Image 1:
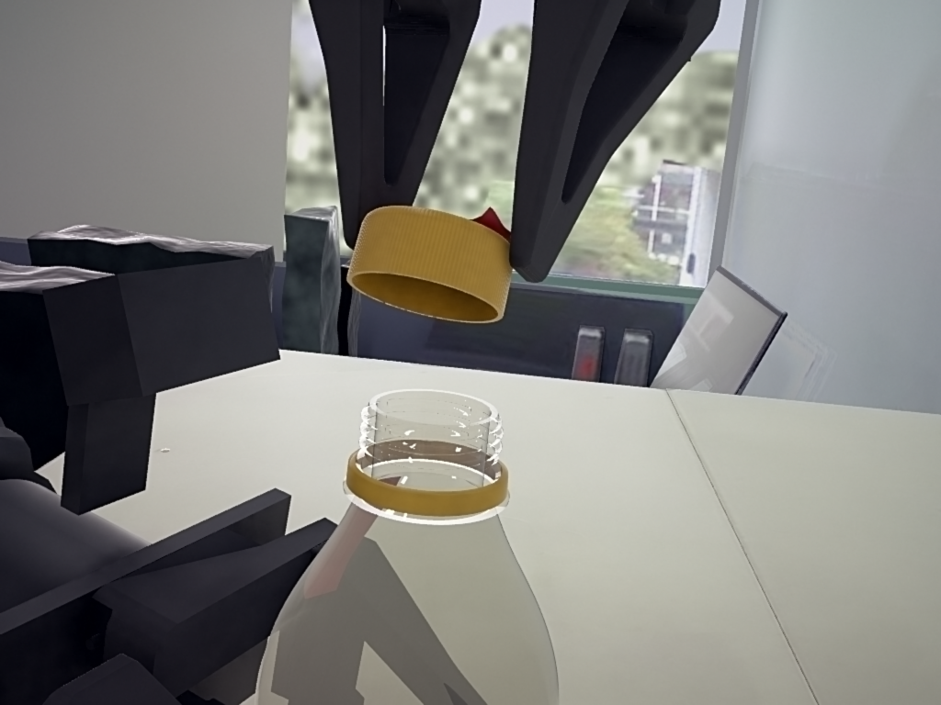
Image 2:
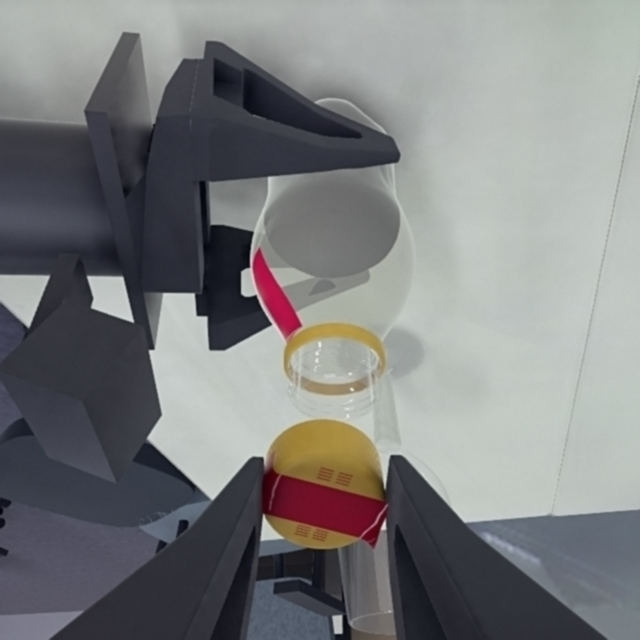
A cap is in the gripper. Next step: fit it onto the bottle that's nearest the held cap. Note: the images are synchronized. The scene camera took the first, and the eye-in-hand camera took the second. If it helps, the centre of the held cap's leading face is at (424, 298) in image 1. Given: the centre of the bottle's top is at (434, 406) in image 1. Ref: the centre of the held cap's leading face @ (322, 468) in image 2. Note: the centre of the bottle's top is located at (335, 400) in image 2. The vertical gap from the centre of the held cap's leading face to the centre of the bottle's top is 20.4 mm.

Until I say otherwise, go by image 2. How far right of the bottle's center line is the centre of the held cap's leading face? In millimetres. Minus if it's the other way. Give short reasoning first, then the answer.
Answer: Leading end at (322, 468), bottle at (335, 400)
Gap along the axis ≈ 20.4 mm
Pushed straight on, it lands at (323, 400)
Its miss has a component of 11.6 px left
Scale that way ≈ 3.5 px/mm
Offset = 11.6 / 3.5 = 3.3 mm
Final answer: -3.3
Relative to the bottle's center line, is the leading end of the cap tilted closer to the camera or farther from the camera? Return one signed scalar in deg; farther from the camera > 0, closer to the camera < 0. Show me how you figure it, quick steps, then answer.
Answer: If it were straight, the cap would be seen about 64° from end-on
It's seen about 39° from end-on
Its back end leans 64 - 39 = 25° closer to the camera, so its leading end points farther from the camera
Final answer: +25
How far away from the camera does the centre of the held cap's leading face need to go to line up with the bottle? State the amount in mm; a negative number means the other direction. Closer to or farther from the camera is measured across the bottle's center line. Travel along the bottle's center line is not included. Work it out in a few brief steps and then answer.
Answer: Image 2: leading end at (322, 468), bottle at (335, 400)
Image 1: leading end at (424, 298), bottle at (434, 406)
Let g be the gap along the axis, d the offset away from image 2's camera, and s the offset to the right in image 2
s ≈ -3.3 mm
In image 2 it looks 17.1 mm out along the axis: 0.83 g + 0.55 d + 0.01 s = 17.1
In image 1 it looks 19.8 mm out along the axis: 0.96 g - 0.27 d - 0.1 s = 19.8
Solving: g = 20.4 mm, d = 0.4 mm
Final answer: -0.4
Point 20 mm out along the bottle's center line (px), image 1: (441, 302)
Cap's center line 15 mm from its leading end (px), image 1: (443, 223)
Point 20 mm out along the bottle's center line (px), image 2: (335, 466)
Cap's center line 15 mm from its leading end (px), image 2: (322, 512)
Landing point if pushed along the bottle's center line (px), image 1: (417, 403)
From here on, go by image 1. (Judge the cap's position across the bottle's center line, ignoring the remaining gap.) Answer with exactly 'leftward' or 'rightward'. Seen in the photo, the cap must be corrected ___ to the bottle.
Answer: rightward
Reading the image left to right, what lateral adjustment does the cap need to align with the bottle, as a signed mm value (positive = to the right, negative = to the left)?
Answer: +3.2 mm
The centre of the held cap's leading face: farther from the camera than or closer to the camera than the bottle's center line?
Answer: Farther
